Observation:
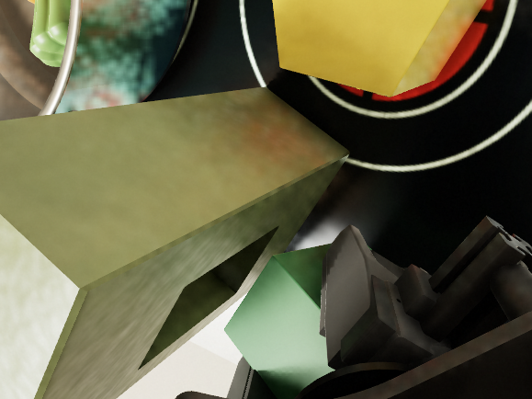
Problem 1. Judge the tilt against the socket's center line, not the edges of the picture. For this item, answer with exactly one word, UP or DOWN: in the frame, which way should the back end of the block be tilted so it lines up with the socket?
UP

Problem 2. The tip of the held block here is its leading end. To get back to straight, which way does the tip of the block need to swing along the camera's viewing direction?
Toward the camera

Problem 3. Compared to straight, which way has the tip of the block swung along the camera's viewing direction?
Away from the camera

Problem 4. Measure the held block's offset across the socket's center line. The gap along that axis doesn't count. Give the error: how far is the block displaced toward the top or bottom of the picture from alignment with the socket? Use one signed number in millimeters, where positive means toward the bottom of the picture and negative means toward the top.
-15.3 mm

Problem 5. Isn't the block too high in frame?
Yes

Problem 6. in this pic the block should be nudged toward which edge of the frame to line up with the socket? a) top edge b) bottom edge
b

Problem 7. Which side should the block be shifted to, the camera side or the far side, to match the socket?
The camera side, 11.3 mm.

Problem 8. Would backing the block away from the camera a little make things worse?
Yes

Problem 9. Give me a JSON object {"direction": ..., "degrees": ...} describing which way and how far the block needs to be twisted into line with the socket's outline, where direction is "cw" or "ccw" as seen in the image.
{"direction": "ccw", "degrees": 3}

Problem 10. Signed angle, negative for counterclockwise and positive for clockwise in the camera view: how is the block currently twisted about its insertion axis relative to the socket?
3°

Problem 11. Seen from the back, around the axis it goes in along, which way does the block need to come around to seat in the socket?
Counterclockwise
